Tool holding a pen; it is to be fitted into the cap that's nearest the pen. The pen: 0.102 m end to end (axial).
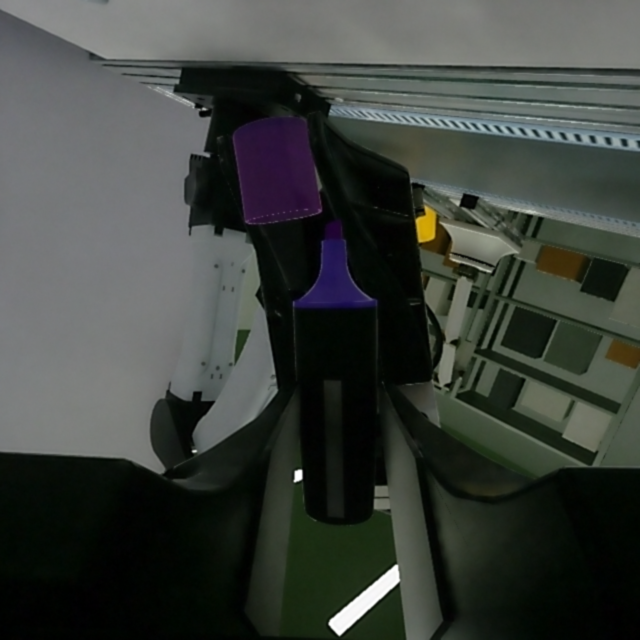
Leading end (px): x=333, y=219
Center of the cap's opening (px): x=283, y=216
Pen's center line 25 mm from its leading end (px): x=335, y=297
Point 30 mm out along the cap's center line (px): x=296, y=302
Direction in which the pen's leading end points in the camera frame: [-0.02, -0.99, -0.12]
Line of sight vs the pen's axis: 84°
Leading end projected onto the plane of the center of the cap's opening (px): x=331, y=203
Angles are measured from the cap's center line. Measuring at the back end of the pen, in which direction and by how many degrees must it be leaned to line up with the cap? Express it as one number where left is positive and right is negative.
-7°
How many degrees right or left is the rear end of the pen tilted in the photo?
7° left.
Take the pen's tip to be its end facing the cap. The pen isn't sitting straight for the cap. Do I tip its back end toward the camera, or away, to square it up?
Toward
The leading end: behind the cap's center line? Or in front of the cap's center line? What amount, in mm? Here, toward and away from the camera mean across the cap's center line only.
In front, 11.8 mm
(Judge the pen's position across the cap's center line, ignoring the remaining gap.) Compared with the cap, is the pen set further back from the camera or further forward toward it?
Further forward
